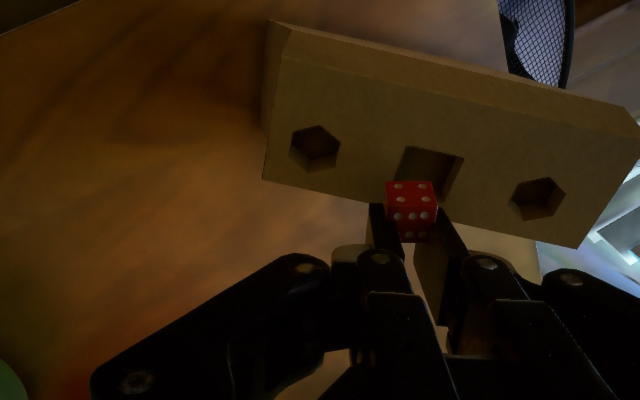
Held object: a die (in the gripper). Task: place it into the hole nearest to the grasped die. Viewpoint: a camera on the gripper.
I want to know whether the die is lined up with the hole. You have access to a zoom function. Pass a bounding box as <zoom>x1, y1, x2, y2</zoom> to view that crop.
<zoom>270, 80, 500, 310</zoom>
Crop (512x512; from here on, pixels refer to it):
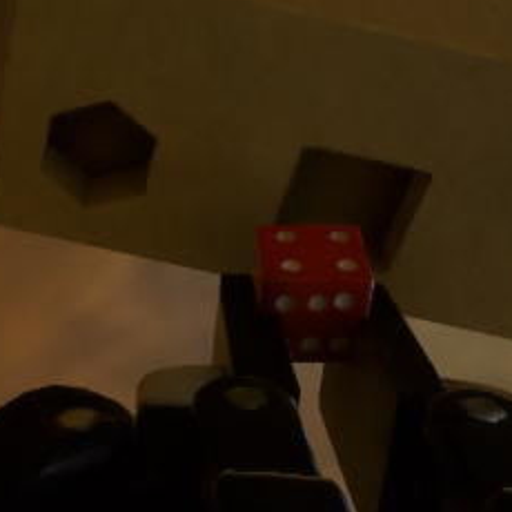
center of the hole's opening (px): (347,211)
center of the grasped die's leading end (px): (301,264)
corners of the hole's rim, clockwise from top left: (301,143), (434,173), (389,275), (264,247)
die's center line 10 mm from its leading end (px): (311,304)
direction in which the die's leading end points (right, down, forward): [0.00, -0.54, 0.84]
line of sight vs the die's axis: 34 degrees
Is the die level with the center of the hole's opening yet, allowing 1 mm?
no
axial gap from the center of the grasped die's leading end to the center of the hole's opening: 14.9 mm
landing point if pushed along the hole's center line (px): (298,208)
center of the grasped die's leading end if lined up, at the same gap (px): (353,268)
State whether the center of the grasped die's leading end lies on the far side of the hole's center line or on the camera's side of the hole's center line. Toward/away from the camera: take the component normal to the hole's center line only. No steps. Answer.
camera's side
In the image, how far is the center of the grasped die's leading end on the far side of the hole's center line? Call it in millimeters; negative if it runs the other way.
-1.4
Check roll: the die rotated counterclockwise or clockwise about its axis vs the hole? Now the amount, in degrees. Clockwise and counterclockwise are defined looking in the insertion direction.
counterclockwise, 12 degrees
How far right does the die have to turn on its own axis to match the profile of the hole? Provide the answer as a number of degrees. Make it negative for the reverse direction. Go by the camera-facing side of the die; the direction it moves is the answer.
12
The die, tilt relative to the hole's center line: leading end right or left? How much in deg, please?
left, 6 degrees
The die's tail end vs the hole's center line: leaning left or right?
right
